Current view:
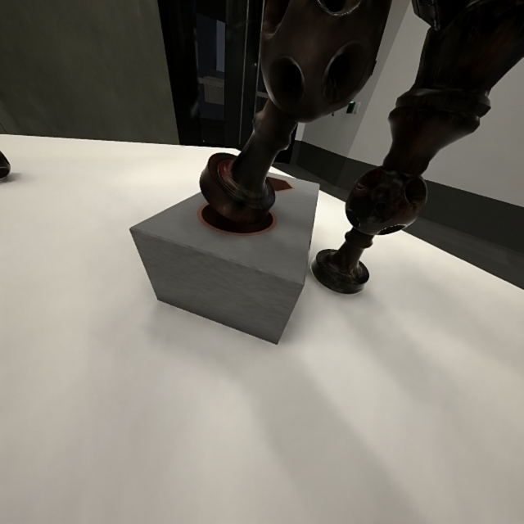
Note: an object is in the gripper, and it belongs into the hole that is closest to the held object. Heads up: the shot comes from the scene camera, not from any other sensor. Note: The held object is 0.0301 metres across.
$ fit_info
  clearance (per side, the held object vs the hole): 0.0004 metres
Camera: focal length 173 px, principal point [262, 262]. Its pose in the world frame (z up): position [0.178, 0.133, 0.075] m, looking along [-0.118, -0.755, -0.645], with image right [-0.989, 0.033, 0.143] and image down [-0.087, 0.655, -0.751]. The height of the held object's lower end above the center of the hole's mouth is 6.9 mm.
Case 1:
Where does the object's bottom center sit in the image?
[235, 196]
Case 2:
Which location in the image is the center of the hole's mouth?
[238, 214]
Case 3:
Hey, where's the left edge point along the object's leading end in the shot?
[198, 180]
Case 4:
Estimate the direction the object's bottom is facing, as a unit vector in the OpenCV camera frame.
[-0.51, 0.47, 0.72]
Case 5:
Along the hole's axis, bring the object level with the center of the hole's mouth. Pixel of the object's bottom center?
[234, 212]
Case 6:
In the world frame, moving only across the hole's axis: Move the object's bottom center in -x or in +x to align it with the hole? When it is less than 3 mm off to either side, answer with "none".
none
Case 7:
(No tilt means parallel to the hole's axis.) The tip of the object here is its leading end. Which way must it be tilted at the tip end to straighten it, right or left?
right
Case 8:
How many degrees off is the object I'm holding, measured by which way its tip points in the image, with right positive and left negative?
-21.5°
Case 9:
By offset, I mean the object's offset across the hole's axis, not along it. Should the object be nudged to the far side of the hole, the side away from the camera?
No
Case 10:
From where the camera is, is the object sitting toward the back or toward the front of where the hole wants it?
back
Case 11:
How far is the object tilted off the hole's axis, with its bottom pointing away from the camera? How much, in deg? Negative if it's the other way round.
+17.3
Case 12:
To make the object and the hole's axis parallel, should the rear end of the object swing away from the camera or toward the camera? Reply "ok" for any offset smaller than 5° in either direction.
Away
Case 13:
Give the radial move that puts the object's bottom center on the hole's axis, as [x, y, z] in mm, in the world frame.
[-1.7, 1.6, 0.0]
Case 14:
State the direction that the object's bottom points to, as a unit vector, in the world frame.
[0.38, -0.26, -0.89]
